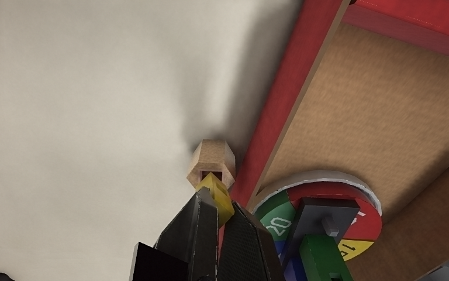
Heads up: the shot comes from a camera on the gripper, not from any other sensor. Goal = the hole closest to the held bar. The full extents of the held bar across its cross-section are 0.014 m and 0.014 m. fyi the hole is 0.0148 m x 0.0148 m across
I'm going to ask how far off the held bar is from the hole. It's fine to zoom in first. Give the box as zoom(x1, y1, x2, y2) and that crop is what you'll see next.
zoom(180, 160, 280, 260)
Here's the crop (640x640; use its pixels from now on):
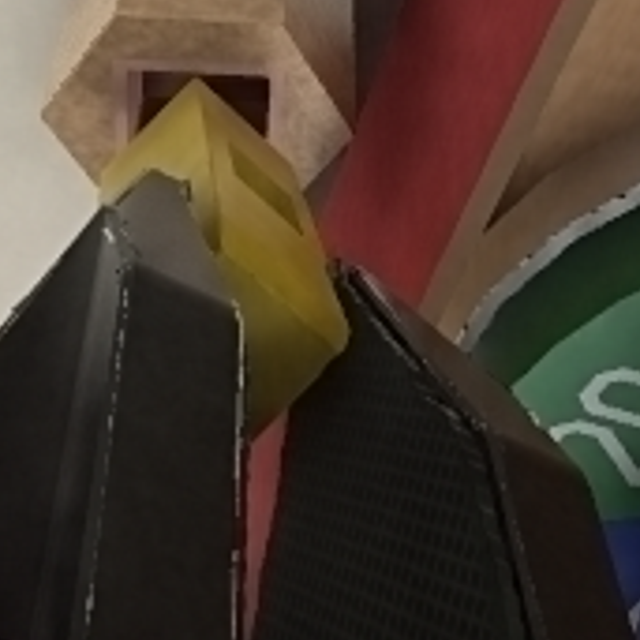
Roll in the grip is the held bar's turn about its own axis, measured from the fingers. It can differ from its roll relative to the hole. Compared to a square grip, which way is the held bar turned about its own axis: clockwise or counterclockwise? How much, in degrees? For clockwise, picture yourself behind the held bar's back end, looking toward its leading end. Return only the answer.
Clockwise, 15°
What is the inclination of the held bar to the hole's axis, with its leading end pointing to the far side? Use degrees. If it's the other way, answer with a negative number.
26
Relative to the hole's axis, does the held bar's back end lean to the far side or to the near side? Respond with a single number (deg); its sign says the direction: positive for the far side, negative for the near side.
-26
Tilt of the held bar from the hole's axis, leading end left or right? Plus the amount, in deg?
Left, 5°
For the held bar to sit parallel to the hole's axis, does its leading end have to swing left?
No
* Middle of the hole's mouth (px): [197, 127]
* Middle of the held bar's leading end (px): [196, 169]
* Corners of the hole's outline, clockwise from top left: [125, 69], [271, 76], [265, 181], [128, 174]
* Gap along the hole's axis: 6.0 mm
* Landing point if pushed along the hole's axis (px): [201, 128]
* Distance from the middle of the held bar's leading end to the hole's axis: 0.5 mm
